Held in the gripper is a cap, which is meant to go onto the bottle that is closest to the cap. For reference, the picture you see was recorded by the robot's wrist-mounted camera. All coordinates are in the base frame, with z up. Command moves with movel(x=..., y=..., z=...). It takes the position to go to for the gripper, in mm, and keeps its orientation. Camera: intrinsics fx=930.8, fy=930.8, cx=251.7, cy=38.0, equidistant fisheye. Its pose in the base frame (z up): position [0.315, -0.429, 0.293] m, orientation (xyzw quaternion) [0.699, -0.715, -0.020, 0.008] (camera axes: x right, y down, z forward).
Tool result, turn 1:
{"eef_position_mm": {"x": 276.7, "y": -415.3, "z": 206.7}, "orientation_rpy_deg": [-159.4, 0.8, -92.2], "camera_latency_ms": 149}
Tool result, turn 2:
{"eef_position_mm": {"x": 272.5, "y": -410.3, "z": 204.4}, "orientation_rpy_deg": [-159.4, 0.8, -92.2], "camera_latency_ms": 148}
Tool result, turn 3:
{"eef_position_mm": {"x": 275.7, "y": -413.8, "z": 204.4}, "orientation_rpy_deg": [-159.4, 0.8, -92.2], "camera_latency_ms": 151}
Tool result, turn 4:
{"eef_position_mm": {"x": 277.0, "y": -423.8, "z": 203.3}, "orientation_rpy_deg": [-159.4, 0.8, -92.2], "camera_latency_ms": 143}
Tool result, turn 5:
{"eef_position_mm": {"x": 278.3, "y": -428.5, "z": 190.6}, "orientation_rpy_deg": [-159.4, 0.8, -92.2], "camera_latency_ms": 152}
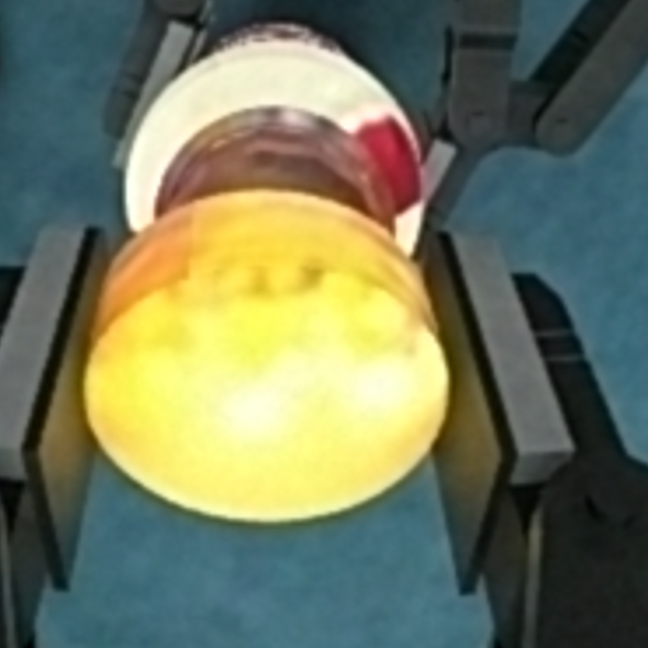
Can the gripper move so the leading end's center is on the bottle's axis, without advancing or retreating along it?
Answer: movel(x=280.2, y=-430.3, z=190.6)

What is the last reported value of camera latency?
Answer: 152 ms
